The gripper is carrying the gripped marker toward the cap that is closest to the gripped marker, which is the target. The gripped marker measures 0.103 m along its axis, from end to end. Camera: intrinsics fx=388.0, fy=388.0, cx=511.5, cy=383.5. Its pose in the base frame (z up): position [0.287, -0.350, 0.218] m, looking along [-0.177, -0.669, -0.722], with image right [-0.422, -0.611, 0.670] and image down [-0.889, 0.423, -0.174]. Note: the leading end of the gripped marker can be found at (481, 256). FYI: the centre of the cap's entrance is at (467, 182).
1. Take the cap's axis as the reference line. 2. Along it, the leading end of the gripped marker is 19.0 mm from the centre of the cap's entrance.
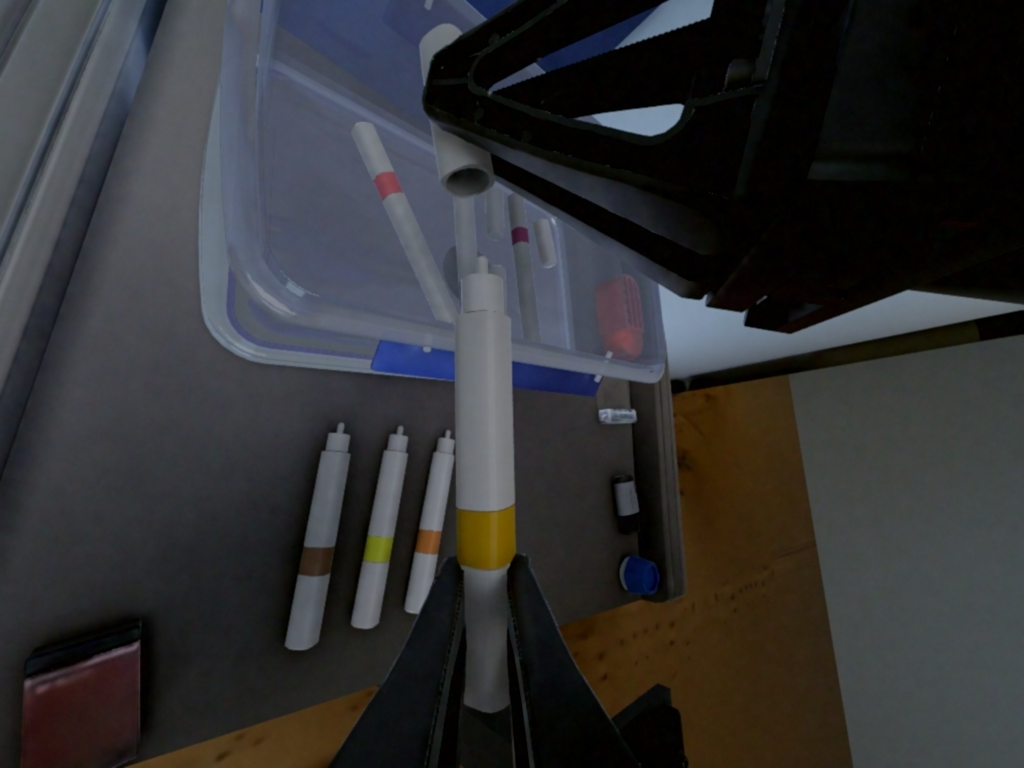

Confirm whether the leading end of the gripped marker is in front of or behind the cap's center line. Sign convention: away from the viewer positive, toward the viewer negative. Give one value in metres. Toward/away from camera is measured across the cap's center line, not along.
0.0007

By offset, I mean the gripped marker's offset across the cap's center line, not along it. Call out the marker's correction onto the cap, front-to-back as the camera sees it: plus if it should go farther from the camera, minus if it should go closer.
-0.7 mm
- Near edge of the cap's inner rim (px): (465, 168)

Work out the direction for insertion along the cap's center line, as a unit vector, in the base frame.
[0.93, -0.36, 0.00]
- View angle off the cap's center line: 58°

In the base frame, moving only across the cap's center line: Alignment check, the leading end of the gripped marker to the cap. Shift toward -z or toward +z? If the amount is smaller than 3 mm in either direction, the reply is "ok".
ok
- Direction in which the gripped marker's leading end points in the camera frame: [-0.02, -1.00, 0.08]

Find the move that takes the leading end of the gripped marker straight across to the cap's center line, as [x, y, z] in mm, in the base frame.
[0.2, 0.6, 0.3]
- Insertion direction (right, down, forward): [-0.17, -0.98, 0.08]

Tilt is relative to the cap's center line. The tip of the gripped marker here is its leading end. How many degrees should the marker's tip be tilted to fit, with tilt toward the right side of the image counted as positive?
-8°

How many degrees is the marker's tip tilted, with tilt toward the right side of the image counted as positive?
8°
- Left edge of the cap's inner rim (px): (445, 185)
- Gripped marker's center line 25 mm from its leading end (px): (483, 356)
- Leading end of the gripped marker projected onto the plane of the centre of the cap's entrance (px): (469, 183)

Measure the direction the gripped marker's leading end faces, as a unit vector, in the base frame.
[0.88, -0.46, 0.10]
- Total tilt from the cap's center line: 8°
